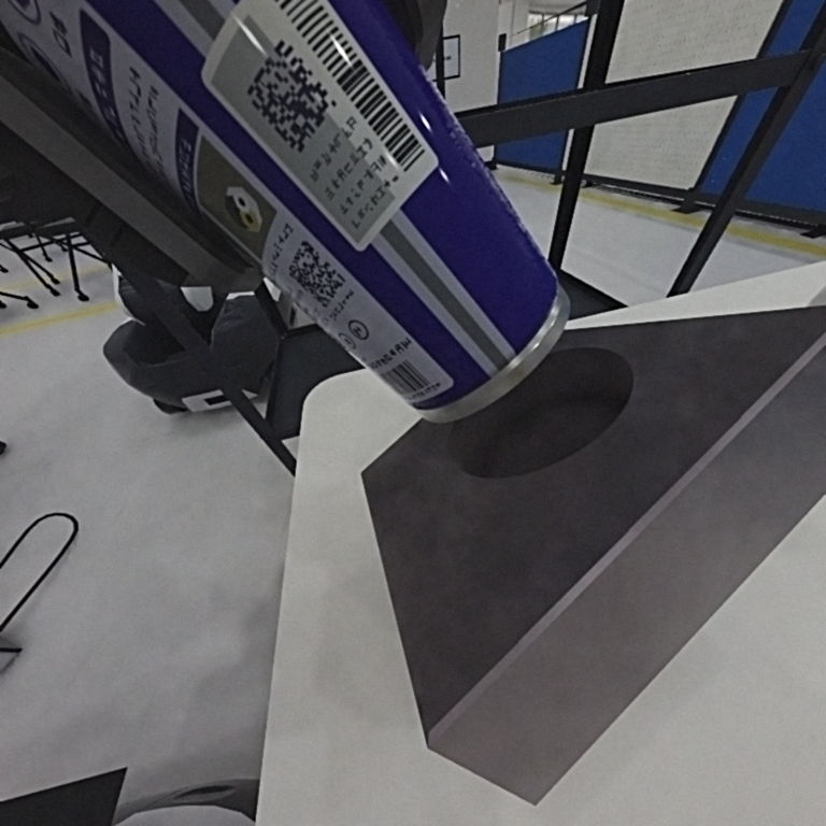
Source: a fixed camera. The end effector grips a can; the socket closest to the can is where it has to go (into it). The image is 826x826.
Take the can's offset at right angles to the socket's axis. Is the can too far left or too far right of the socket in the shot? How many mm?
Left, 1.6 mm
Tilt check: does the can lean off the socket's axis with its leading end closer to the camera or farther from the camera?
farther
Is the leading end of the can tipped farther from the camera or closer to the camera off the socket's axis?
farther
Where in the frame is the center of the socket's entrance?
(523, 405)
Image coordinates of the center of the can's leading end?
(482, 356)
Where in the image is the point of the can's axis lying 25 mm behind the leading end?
(416, 279)
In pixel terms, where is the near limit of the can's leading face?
(507, 394)
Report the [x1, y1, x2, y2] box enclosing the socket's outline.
[447, 347, 633, 478]
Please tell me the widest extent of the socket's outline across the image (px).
203
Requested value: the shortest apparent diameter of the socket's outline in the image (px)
103
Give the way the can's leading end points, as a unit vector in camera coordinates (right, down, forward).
[0.69, 0.62, 0.36]
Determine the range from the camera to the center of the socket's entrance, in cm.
8.2 cm
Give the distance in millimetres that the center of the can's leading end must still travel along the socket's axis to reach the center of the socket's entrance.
17.9 mm
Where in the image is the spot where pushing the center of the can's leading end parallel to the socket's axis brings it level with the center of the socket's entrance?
(516, 406)
